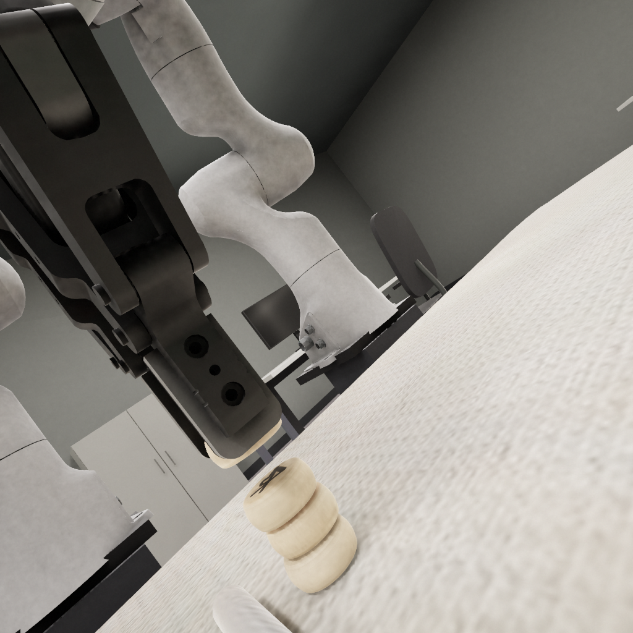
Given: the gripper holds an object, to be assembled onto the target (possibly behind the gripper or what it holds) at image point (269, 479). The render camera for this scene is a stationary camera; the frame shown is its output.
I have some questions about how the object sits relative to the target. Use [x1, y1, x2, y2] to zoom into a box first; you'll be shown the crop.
[190, 390, 350, 550]
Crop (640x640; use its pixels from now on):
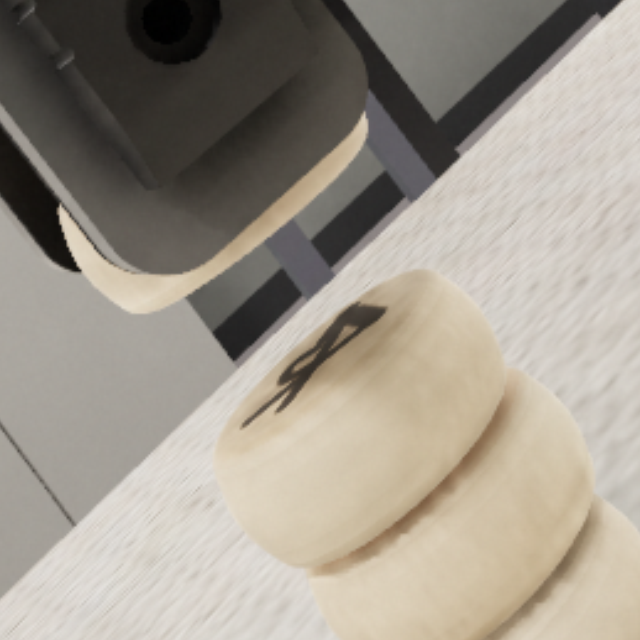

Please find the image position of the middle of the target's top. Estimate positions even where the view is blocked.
(320, 356)

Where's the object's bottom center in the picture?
(256, 223)

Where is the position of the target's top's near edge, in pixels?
(338, 383)

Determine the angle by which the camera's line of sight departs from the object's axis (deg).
82

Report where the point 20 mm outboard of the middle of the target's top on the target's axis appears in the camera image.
(176, 163)

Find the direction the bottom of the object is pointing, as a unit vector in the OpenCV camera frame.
[0.59, 0.81, -0.02]

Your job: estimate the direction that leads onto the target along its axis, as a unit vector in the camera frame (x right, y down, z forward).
[0.60, 0.80, -0.02]

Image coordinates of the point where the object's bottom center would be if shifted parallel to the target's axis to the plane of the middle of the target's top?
(350, 349)

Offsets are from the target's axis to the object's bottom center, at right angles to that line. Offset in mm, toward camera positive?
5.5 mm

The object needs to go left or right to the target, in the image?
Left

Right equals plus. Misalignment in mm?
2.3 mm
